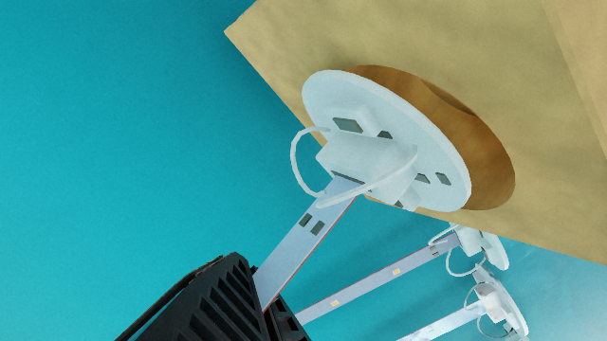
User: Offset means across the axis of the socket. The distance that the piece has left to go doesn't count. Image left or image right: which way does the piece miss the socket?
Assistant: Image left
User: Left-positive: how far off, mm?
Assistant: 5.3 mm
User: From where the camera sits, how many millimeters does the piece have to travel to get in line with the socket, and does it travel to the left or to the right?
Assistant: 5.3 mm, to the right
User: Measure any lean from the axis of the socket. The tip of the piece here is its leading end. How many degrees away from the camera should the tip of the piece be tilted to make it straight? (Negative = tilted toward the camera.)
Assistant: 3°
